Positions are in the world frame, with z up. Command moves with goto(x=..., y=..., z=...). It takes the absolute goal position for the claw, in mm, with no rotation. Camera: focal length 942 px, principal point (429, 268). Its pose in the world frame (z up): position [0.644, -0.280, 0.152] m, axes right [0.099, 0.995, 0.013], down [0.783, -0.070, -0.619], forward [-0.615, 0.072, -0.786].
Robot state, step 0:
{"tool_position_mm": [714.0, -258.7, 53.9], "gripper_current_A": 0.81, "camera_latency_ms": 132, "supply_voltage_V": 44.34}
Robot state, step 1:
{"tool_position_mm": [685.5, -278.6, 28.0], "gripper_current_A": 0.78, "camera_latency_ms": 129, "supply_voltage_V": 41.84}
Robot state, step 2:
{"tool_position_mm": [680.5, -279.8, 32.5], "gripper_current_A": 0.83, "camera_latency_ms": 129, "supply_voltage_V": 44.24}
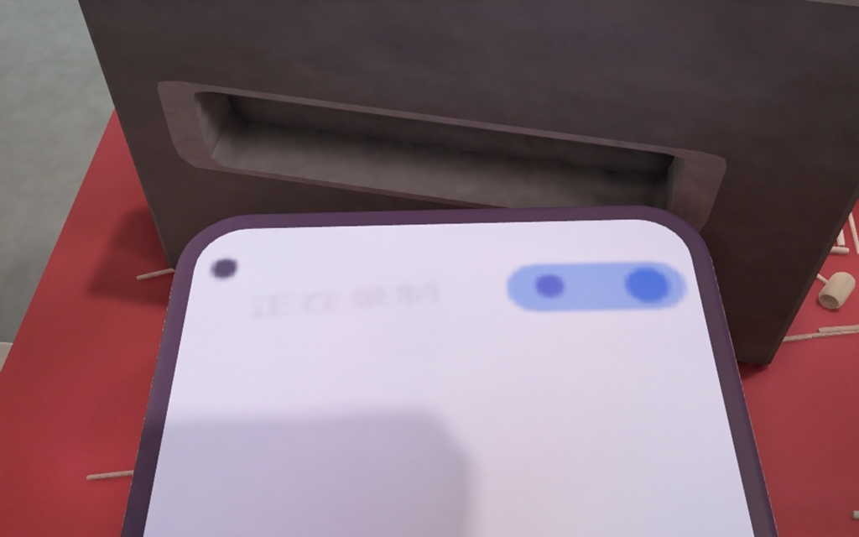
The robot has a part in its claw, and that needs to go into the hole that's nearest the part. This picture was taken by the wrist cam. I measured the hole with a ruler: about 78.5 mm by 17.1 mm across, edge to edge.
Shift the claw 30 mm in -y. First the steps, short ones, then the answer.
Now at [680.5, -279.8, 32.5]
Move by [0.0, -30.0, 0.0]
x: 680.5 + 0.0 = 680.5
y: -279.8 - 30.0 = -309.8
z: 32.5 + 0.0 = 32.5
=> goto(x=680.5, y=-309.8, z=32.5)
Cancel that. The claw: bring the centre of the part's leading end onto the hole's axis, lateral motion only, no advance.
goto(x=679.2, y=-284.1, z=32.6)
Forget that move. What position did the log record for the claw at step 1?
[685.5, -278.6, 28.0]
